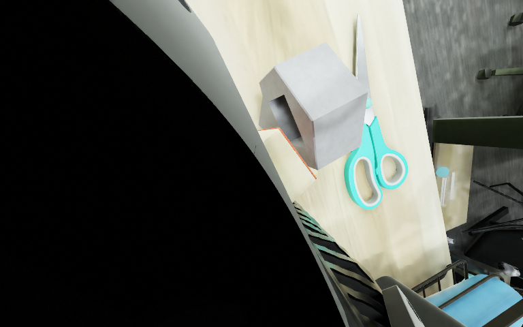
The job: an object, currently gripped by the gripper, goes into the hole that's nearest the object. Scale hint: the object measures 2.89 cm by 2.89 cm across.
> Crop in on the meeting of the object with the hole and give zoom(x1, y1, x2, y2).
zoom(220, 100, 420, 300)
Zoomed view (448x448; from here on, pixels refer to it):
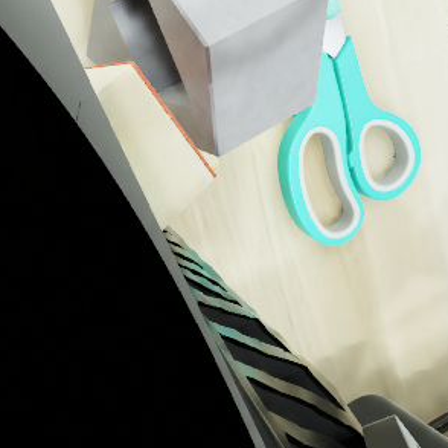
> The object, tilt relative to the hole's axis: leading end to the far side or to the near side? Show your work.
Leading end at (145, 116)
10 mm back along its center line: (112, 147)
If it were straight, that would be at (105, 138)
The difference has a component of 0.5 px to the near side
At about 0.82 px/mm, that's 0.5 / 0.82 = 0.6 mm
Its back end leans asin(0.6 / 10) = 3° that way, so its leading end points to the far side
Answer: far side
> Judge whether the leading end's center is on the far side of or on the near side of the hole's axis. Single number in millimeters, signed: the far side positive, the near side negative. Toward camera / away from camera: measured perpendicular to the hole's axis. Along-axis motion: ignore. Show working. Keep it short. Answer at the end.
Leading end at (145, 116), hole at (146, 51)
Gap along the axis ≈ 14.7 mm
Pushed straight in, it lands at (201, 86)
Its miss has a component of 33.2 px to the near side
Scale that way ≈ 1.45 px/mm
Offset = 33.2 / 1.45 = 22.9 mm
Answer: -22.9
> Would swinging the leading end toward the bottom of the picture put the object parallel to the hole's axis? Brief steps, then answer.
Leading end at (145, 116)
10 mm back along its center line: (112, 147)
If it were straight, that would be at (105, 138)
The difference has a component of 10.9 px toward the bottom of the picture
At about 4.63 px/mm, that's 10.9 / 4.63 = 2.4 mm
Its back end leans asin(2.4 / 10) = 14° that way, so its leading end points toward the top of the picture
Answer: yes
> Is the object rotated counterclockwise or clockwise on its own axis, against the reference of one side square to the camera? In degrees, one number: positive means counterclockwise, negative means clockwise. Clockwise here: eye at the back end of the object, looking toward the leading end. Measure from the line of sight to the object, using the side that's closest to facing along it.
-20
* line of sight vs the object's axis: 74°
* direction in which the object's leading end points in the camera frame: [0.73, -0.66, 0.16]
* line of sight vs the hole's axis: 71°
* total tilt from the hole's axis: 14°
